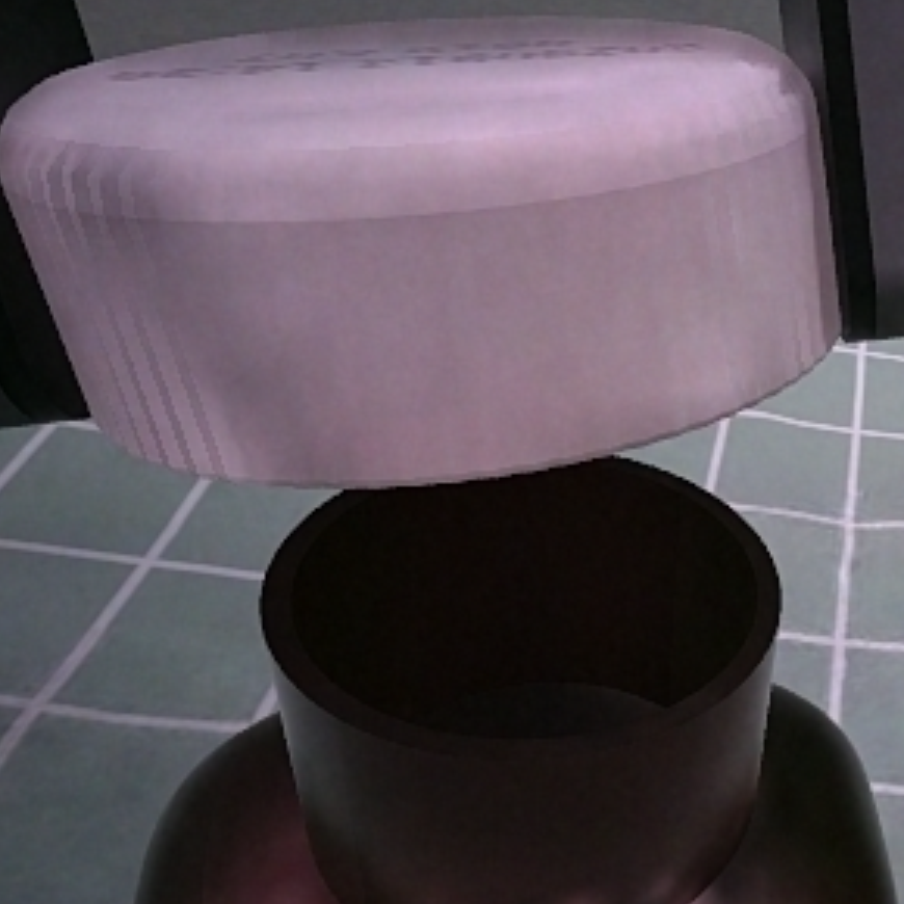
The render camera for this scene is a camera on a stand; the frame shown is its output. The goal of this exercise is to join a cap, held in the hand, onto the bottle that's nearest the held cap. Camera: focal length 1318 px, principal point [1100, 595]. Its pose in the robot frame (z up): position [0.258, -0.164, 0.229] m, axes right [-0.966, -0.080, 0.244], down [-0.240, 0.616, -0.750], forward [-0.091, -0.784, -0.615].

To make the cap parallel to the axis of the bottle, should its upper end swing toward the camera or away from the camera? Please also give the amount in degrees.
Toward, 13°
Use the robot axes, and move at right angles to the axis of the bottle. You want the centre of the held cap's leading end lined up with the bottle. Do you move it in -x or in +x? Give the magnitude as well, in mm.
-x, 1 mm
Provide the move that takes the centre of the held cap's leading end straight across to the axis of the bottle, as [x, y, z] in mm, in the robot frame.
[-1.0, -2.4, 0.0]
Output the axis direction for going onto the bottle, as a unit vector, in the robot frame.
[0.00, 0.00, -1.00]
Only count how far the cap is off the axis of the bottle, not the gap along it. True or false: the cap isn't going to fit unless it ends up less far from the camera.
False
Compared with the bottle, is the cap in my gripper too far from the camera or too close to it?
It's too close to the camera.
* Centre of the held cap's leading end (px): [501, 345]
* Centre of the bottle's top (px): [539, 583]
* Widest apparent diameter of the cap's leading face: 754 px
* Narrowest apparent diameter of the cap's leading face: 223 px
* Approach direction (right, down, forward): [-0.24, 0.75, 0.61]
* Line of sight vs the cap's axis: 72°
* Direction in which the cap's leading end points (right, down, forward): [0.00, 0.86, 0.50]
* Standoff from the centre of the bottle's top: 21 mm
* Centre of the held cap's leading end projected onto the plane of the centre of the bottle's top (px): [511, 600]
